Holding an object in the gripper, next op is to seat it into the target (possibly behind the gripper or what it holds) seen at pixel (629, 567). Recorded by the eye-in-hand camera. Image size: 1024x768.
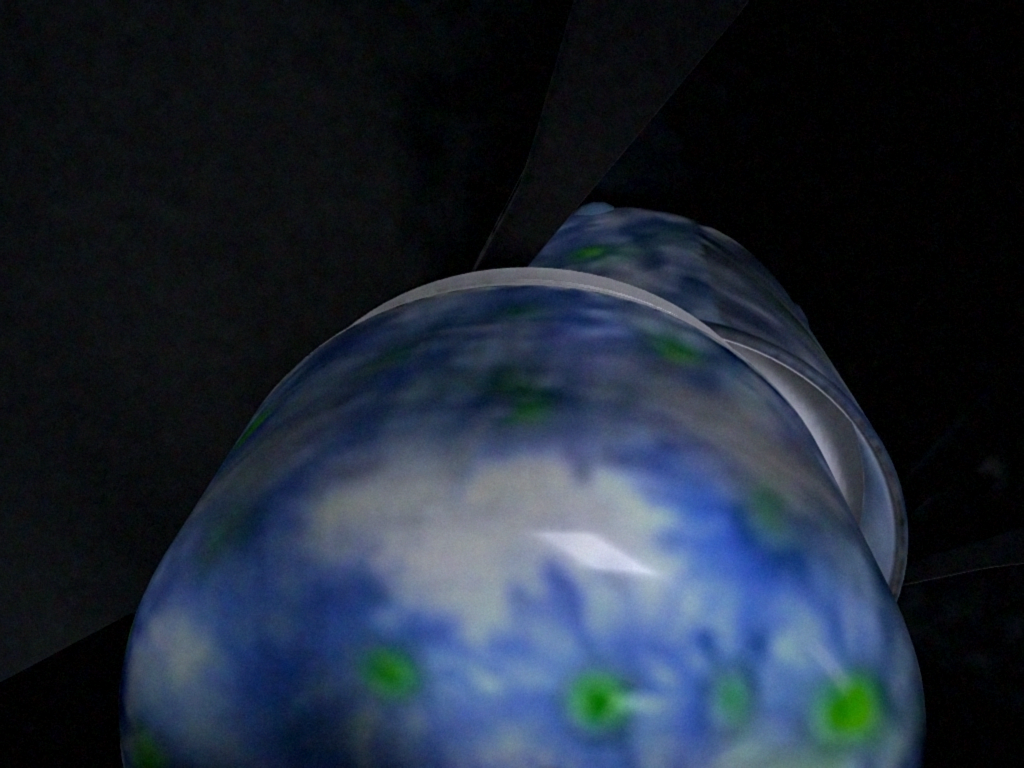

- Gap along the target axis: 2.5 mm
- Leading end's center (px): (529, 514)
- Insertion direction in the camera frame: [0.07, -0.43, 0.90]
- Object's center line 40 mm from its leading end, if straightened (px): (512, 702)
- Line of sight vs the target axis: 36°
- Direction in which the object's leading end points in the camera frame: [0.05, -0.44, 0.90]
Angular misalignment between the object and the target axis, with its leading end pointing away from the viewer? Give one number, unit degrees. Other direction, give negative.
-1
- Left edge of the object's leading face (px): (273, 513)
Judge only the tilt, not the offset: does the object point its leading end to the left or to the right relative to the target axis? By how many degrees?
Left, 1°
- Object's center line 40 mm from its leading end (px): (518, 705)
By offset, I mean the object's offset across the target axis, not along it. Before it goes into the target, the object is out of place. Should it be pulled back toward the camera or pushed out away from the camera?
Pushed out
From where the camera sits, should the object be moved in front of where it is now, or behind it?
behind
